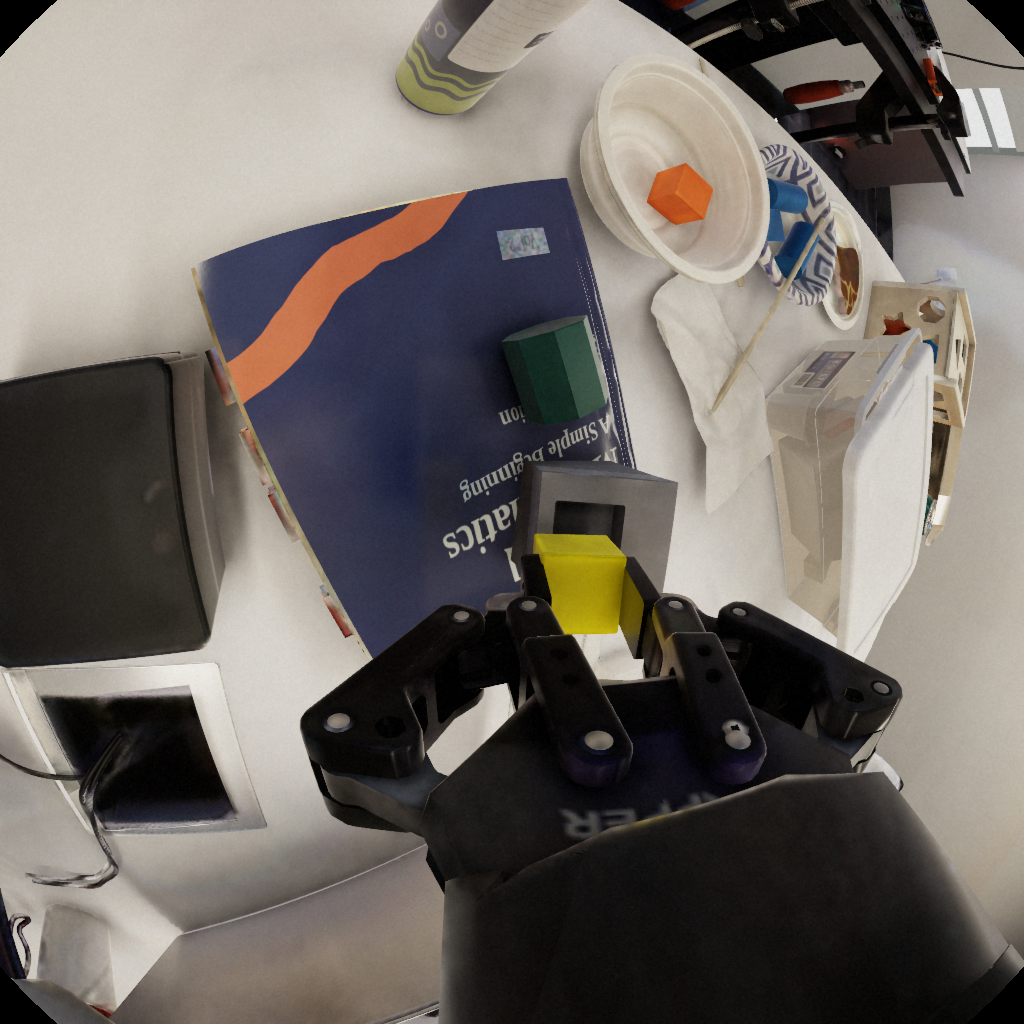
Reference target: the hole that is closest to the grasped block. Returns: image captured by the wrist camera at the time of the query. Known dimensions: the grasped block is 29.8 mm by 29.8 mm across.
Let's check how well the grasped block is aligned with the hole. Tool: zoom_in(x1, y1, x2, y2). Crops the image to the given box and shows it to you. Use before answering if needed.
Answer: zoom_in(440, 430, 660, 650)
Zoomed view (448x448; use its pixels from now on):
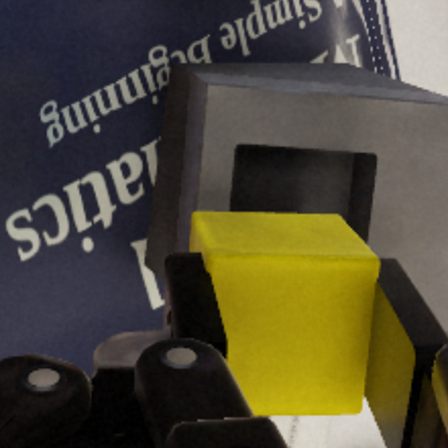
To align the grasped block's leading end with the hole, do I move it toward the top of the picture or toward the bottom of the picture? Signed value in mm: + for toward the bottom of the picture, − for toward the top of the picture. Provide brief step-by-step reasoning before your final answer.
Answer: Leading end at (261, 283), hole at (300, 220)
Gap along the axis ≈ 12.7 mm
Pushed straight in, it lands at (251, 266)
Its miss has a component of 45.3 px toward the bottom of the picture
Scale that way ≈ 4.58 px/mm
Offset = 45.3 / 4.58 = 9.9 mm
Answer: -9.9
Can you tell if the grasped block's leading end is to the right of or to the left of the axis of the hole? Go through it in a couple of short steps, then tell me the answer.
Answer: Leading end at (261, 283), hole at (300, 220)
Gap along the axis ≈ 12.7 mm
Pushed straight in, it lands at (251, 266)
Its miss has a component of 47.9 px to the left
Scale that way ≈ 4.63 px/mm
Offset = 47.9 / 4.63 = 10.3 mm
Answer: left
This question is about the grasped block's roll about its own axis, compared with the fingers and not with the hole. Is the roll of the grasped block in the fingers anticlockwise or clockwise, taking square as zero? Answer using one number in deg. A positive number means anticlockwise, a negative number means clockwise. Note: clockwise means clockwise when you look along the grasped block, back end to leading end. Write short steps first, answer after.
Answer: Across its leading end, its midline runs from (187, 282) to (333, 284)
Square in the fingers, that would run from (186, 284) to (333, 283)
So it's rolled about 1° clockwise
Answer: -1
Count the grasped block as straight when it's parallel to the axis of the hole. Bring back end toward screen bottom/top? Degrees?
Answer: Toward screen top, 2°
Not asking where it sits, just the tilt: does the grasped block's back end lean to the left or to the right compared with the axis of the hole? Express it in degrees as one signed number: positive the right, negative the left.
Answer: 0
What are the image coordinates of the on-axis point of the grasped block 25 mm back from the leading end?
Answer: (284, 329)
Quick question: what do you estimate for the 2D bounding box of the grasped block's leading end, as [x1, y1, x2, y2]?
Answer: [183, 209, 340, 352]
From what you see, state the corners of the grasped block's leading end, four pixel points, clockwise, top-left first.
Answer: (191, 209), (340, 213), (326, 352), (183, 351)
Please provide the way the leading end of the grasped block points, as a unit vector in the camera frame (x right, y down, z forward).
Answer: [-0.05, -0.21, 0.98]
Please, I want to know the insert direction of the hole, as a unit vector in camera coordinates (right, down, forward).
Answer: [-0.05, -0.17, 0.98]
